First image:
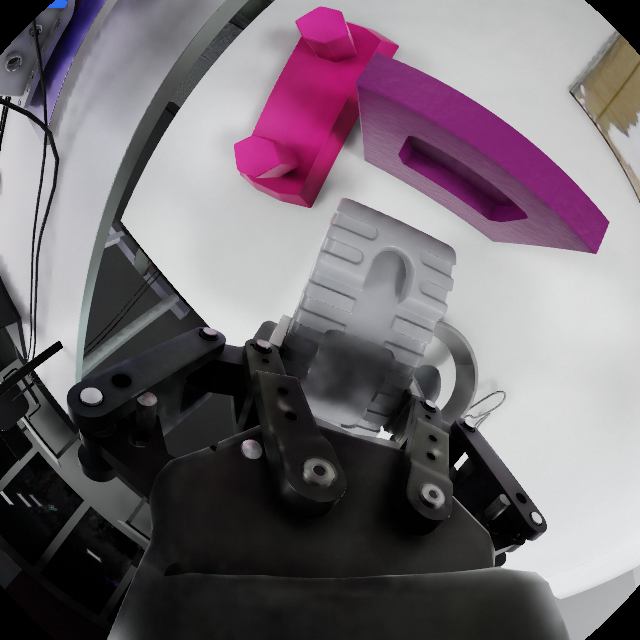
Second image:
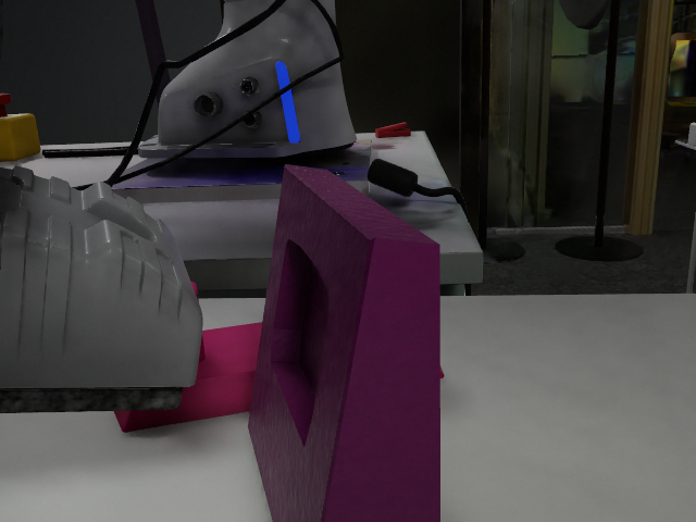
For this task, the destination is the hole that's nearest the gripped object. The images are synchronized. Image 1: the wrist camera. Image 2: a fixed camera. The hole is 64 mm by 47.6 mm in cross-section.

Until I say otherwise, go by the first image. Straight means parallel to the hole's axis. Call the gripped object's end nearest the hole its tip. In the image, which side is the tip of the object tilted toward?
Left
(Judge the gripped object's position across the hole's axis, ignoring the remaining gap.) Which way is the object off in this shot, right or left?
It's off to the left.
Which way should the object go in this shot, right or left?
It should go right.
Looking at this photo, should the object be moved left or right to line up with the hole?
It should be moved right.
